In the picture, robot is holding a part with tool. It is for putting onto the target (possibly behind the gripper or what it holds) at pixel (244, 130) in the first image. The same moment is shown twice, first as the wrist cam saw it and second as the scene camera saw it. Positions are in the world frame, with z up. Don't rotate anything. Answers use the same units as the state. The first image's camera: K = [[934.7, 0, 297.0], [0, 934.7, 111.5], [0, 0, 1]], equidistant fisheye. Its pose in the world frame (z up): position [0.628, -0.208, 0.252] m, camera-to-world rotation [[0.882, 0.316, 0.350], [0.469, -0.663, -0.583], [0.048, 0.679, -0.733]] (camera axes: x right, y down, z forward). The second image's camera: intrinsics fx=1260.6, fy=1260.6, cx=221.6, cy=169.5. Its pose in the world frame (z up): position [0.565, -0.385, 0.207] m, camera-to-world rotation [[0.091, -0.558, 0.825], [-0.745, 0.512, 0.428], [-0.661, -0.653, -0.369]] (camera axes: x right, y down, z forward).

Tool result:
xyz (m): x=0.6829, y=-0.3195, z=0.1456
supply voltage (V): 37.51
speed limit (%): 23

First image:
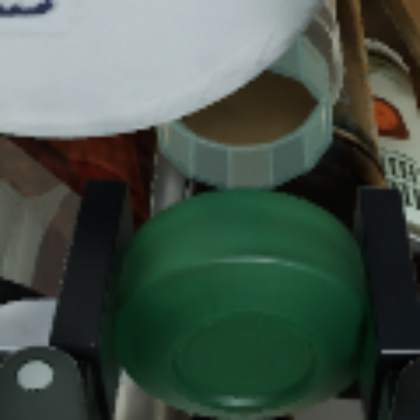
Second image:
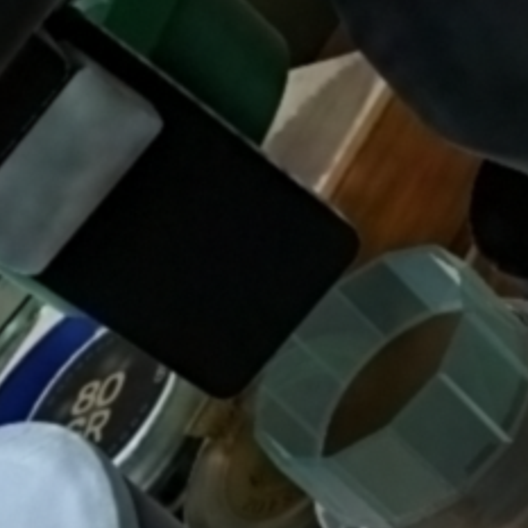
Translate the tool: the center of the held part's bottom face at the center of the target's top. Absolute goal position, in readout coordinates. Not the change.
x=0.6835, y=-0.3194, z=0.1106
